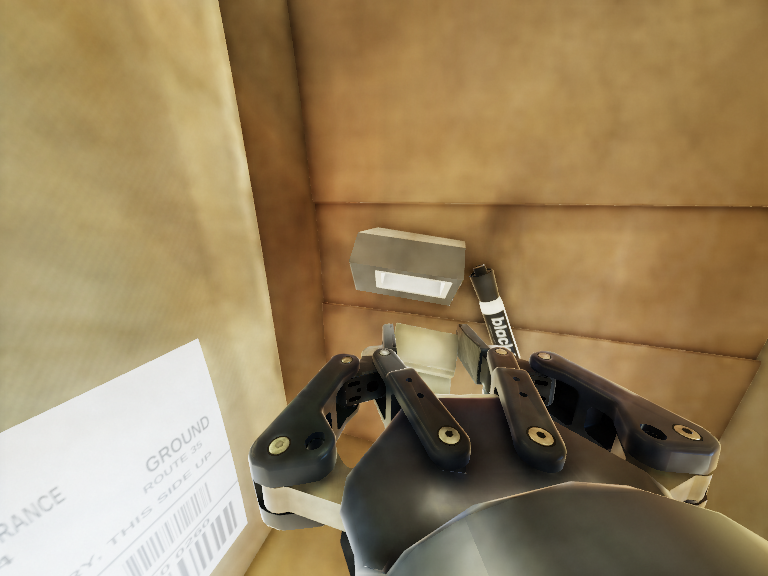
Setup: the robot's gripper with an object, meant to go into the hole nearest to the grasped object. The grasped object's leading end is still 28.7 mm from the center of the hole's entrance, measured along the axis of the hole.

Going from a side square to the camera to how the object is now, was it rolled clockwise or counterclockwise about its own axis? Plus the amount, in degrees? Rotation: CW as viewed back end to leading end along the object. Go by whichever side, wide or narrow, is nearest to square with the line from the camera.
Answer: clockwise, 5°
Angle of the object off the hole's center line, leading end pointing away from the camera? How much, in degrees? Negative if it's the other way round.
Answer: +1
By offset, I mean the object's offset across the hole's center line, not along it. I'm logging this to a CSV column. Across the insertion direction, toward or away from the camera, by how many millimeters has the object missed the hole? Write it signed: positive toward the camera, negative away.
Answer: -14
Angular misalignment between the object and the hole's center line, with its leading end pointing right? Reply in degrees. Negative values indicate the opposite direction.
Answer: +1
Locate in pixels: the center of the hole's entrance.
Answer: [411, 285]
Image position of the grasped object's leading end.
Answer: [425, 332]
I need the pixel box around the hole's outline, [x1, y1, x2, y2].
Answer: [381, 272, 445, 296]
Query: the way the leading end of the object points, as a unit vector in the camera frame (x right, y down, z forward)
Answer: [0.21, -0.86, 0.46]
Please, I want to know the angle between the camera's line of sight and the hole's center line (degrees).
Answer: 61°
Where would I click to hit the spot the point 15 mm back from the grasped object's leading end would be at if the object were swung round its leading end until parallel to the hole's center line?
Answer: [423, 353]
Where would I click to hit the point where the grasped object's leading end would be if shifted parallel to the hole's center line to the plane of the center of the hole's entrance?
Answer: [430, 296]
